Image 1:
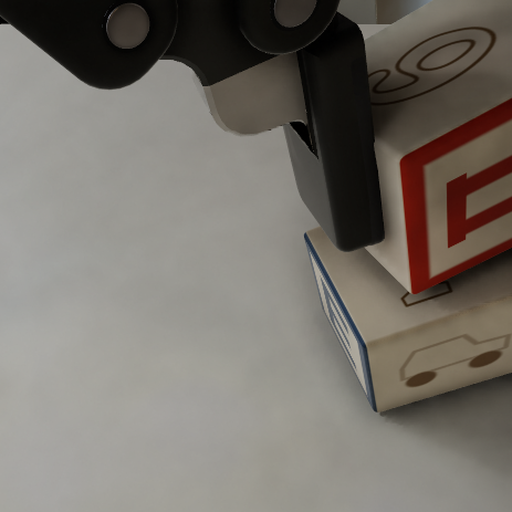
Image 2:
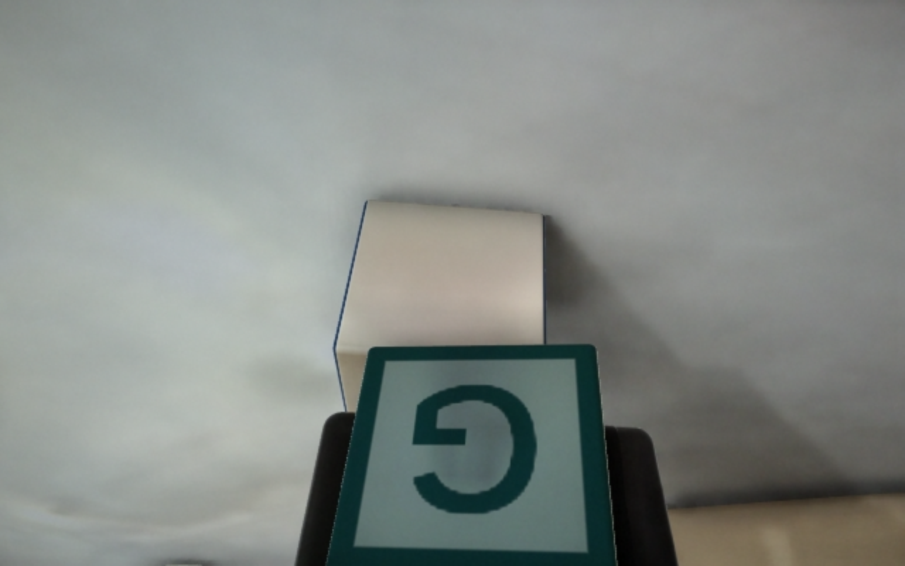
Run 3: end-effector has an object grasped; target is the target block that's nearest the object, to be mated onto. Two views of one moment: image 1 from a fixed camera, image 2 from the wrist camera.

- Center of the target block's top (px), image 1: (412, 252)
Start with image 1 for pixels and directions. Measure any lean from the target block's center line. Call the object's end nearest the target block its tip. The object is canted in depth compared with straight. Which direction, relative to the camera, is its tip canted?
Toward the camera
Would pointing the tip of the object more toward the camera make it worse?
Yes
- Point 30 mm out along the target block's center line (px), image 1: (409, 125)
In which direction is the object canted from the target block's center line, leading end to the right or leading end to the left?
Right
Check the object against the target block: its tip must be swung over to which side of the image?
Left
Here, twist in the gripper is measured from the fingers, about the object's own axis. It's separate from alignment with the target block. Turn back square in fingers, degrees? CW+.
+8°
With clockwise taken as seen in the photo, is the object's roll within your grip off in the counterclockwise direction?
Yes
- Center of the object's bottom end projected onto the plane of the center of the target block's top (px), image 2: (488, 395)
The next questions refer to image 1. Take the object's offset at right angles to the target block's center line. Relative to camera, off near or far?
Far
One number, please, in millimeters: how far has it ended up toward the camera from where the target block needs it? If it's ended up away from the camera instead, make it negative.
-8.6 mm
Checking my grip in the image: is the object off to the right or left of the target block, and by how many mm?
Right, 4.3 mm
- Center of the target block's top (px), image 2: (437, 409)
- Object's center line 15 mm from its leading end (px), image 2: (484, 503)
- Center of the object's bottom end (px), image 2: (488, 406)
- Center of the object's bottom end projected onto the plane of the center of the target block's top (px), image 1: (440, 214)
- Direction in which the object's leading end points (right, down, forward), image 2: [0.07, -0.73, 0.68]
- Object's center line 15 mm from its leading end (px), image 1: (438, 141)
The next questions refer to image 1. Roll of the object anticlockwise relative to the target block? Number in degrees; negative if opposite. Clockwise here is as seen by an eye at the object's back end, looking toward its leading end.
+9
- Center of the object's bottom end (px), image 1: (440, 207)
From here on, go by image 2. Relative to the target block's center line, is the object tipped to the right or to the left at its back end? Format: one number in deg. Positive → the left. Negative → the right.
0
